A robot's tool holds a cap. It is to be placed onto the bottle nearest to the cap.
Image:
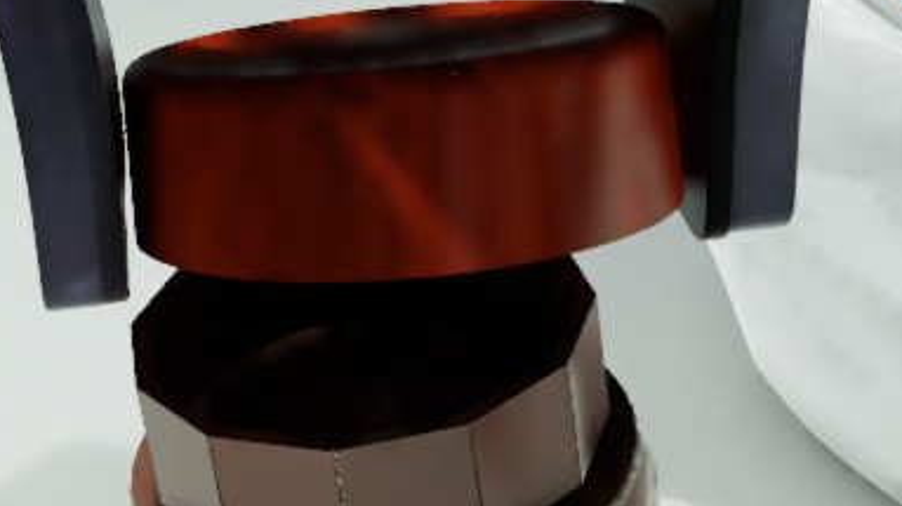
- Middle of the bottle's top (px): x=355, y=307
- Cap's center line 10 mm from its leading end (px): x=393, y=89
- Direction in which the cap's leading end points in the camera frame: [0.10, 0.99, 0.09]
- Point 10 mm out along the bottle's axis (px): x=336, y=197
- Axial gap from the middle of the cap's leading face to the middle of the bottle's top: 6.6 mm
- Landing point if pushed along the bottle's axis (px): x=415, y=281
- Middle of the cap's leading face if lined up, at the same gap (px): x=343, y=235
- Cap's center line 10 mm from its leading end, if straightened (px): x=386, y=97
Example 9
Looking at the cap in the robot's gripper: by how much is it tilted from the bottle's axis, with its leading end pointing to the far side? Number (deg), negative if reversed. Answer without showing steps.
-13
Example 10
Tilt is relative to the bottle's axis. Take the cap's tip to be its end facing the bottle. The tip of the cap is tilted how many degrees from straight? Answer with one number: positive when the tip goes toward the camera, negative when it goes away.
+13°
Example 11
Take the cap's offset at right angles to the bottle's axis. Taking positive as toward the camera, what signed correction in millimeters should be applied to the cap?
+2.8 mm
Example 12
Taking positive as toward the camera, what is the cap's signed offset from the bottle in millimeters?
-2.8 mm
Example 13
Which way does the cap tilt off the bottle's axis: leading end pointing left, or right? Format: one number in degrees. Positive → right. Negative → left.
-4
